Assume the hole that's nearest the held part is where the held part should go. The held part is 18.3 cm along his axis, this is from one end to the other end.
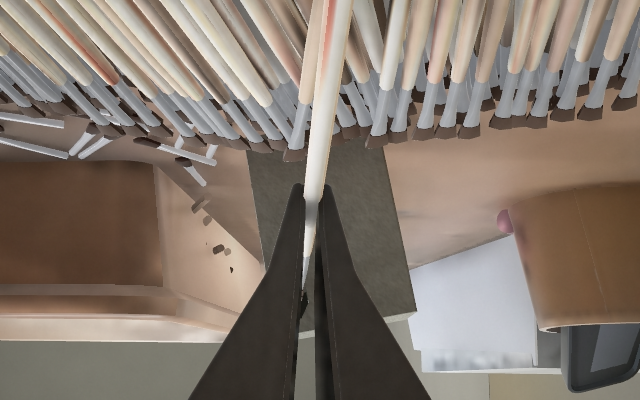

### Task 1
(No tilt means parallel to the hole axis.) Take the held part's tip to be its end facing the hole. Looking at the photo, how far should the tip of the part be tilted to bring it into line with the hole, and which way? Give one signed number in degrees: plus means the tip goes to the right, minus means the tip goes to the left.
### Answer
3°
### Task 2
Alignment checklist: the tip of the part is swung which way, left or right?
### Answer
left
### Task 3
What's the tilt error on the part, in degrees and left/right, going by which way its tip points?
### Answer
3° left
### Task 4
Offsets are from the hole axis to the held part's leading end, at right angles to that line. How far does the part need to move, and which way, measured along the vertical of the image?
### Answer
2 mm toward the bottom
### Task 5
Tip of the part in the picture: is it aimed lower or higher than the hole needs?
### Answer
lower
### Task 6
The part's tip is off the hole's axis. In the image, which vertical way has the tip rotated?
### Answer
Down
